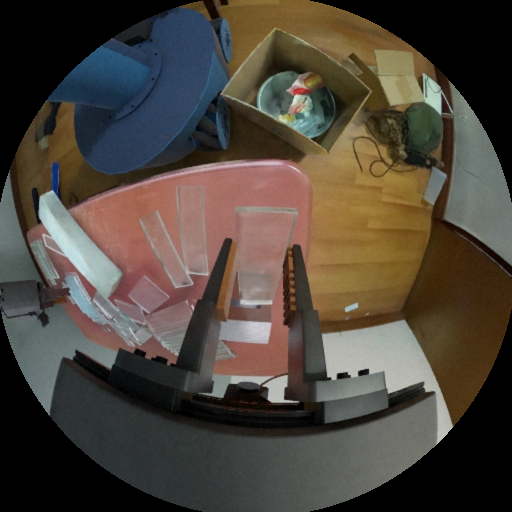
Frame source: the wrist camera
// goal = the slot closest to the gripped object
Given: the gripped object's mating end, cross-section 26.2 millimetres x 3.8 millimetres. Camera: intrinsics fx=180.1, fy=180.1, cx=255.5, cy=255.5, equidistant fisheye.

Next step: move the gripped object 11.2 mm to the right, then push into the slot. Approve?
No. That move goes the wrong way. Tilt the gripped object's back end 21° further from the camera, pivoting on its leading end. Twist it 5° clockwise, as seen from its back end. Shift the gripped object 11.2 mm to the left. Then push it straight in.
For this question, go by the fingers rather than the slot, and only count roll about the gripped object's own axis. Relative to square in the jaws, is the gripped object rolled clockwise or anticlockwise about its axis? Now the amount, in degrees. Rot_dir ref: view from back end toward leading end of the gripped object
anticlockwise, 6°
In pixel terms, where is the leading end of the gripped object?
[256, 302]
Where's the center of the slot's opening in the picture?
[242, 303]
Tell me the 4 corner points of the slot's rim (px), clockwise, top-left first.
[225, 297], [261, 301], [261, 308], [223, 305]
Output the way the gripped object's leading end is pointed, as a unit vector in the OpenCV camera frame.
[-0.04, 0.62, 0.78]
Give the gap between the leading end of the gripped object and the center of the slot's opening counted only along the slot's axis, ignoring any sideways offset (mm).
3.2 mm
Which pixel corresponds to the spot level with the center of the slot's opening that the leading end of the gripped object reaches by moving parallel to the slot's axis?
[255, 305]
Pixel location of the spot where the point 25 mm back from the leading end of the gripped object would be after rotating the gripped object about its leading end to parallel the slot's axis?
[257, 278]
